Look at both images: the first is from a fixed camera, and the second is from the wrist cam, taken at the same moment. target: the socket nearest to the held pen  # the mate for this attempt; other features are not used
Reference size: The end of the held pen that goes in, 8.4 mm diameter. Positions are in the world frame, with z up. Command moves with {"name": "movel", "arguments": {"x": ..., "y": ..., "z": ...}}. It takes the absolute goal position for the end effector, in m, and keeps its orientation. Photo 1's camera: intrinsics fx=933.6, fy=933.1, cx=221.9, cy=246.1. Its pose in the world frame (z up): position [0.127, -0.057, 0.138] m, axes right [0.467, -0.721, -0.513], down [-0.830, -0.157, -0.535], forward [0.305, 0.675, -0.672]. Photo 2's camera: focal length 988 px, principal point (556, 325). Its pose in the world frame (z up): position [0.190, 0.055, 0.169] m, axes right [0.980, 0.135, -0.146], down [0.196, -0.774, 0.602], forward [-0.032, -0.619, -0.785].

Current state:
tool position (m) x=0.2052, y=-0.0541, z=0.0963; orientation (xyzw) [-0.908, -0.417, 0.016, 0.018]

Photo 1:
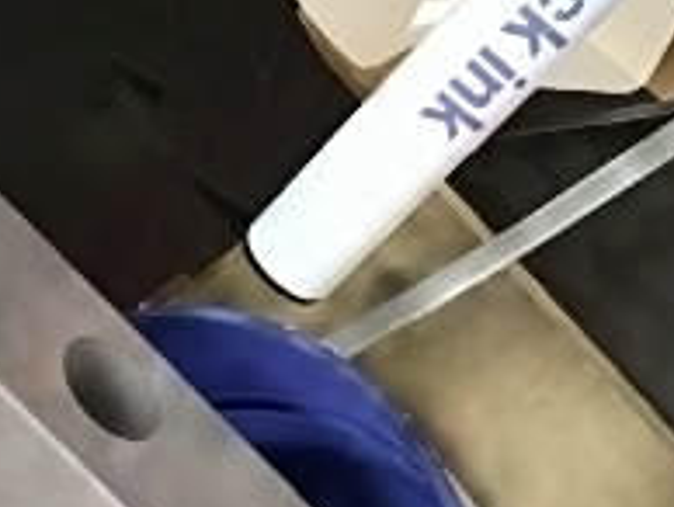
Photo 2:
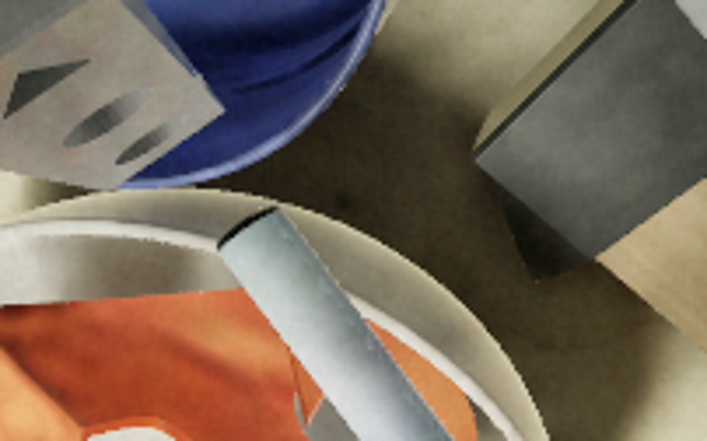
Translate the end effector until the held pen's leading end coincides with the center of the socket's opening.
{"name": "movel", "arguments": {"x": 0.1911, "y": -0.0440, "z": 0.0965}}

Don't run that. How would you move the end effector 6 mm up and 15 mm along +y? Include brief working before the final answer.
Now at x=0.2052, y=-0.0541, z=0.0963
Move by x=0.0000, y=0.0150, z=0.0060
x: 0.2052 + 0.0000 = 0.2052
y: -0.0541 + 0.0150 = -0.0391
z: 0.0963 + 0.0060 = 0.1023
=> {"name": "movel", "arguments": {"x": 0.2052, "y": -0.0391, "z": 0.1023}}
